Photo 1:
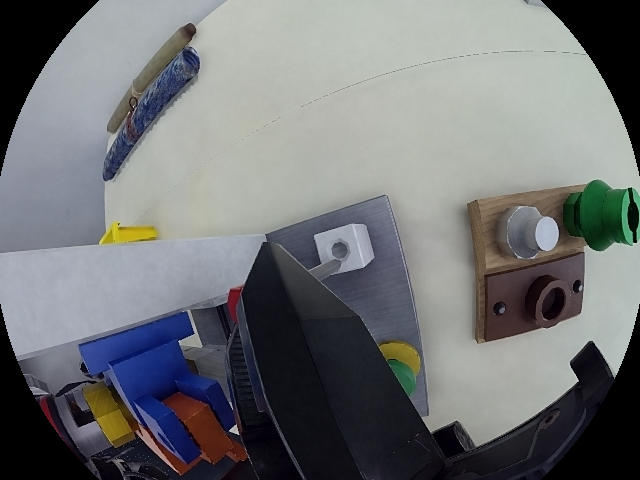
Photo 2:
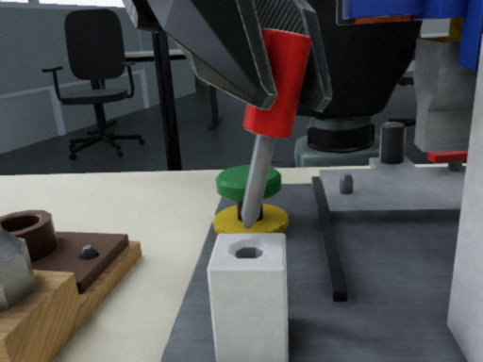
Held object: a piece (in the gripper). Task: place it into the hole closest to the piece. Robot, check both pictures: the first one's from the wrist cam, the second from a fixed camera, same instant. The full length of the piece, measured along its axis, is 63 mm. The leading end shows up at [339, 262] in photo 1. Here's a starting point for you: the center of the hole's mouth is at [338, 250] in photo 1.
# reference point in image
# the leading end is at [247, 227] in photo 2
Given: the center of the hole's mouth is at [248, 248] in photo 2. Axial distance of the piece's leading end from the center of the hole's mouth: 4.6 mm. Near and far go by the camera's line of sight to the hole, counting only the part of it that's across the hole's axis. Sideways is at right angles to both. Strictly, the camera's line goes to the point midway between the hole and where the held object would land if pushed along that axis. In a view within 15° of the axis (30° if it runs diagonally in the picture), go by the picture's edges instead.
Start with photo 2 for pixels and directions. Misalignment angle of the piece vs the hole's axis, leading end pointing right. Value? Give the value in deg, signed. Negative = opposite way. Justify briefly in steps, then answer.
Leading end at [247, 227]
50 mm back along its center line: [278, 77]
If it were straight, that would be at [238, 75]
The difference has a component of 40.1 px right
At about 3.34 px/mm, that's 40.1 / 3.34 = 12.0 mm
Its tail end leans asin(12.0 / 50) = 14° that way, so its leading end points left
=> -14
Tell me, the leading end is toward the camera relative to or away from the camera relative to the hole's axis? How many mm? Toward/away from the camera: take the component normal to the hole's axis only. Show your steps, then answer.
Photo 2: leading end at [247, 227], hole at [248, 248]
Photo 1: leading end at [339, 262], hole at [338, 250]
Let g be the gap along the axis, d the offset away from photo 2's camera, and s the offset to the right in photo 2
s ≈ 0.0 mm
In photo 2 it looks 6.9 mm out along the axis: 0.88 g + 0.48 d = 6.9
In photo 1 it looks 6.0 mm across the axis (down is positive): 1.0 d + 0.04 s = 6.0
Solving: g = 4.6 mm, d = 6.0 mm
=> Away, 6.0 mm
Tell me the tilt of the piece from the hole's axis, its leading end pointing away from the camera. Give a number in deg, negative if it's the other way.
-2
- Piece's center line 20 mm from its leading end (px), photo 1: [317, 273]
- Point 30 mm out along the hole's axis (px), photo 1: [316, 258]
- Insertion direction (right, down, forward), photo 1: [0.37, -0.06, 0.93]
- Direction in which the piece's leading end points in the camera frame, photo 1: [0.56, -0.17, 0.81]
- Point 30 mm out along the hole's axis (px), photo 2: [243, 160]
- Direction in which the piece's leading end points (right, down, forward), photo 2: [-0.18, 0.94, 0.29]
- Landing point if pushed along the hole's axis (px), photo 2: [248, 240]
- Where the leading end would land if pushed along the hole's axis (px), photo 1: [342, 261]
